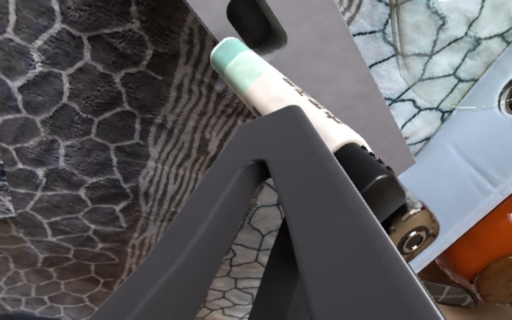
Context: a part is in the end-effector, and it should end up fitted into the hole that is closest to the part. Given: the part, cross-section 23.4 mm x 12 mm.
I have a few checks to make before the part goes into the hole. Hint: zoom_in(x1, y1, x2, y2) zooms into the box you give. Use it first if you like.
zoom_in(130, 0, 380, 250)
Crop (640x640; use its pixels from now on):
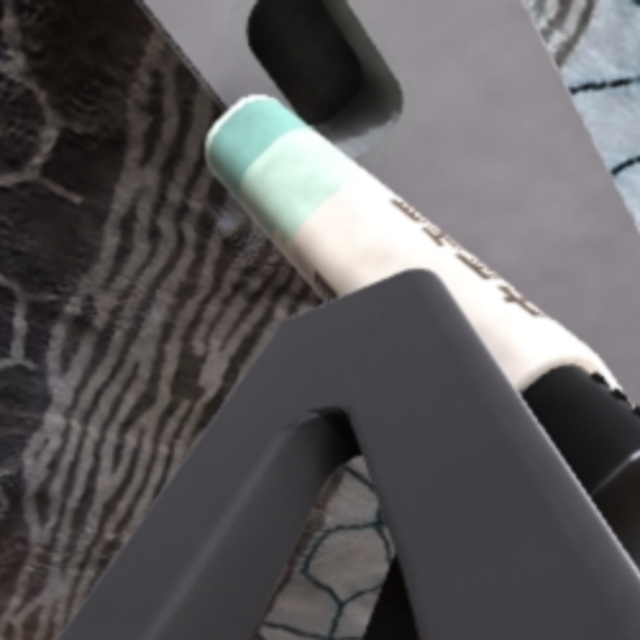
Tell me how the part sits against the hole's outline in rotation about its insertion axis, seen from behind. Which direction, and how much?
Counterclockwise, 3 degrees
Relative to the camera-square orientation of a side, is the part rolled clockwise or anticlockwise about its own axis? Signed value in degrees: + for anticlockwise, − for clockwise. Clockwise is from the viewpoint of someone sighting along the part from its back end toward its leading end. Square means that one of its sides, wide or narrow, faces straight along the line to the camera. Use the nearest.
-4
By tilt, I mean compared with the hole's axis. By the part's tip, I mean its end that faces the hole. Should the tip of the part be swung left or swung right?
It should be swung right.
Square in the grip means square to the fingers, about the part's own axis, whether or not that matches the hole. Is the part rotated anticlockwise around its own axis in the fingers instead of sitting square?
Yes
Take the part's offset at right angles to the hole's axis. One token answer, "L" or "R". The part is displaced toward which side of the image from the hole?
L
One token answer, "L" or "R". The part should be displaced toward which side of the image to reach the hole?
R
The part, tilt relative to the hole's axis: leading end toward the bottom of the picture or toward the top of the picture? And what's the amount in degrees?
1° up
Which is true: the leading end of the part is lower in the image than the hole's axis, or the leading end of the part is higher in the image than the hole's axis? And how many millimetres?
12.7 mm lower
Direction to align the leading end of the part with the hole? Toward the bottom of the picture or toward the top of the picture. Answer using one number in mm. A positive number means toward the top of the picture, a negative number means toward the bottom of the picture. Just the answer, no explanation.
12.7
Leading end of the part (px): (280, 177)
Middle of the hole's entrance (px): (328, 69)
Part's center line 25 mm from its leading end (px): (356, 251)
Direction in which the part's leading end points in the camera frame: [-0.37, -0.52, 0.77]
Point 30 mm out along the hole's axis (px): (421, 135)
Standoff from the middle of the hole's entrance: 1.9 mm
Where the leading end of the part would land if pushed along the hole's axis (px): (276, 172)
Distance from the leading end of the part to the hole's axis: 14.6 mm
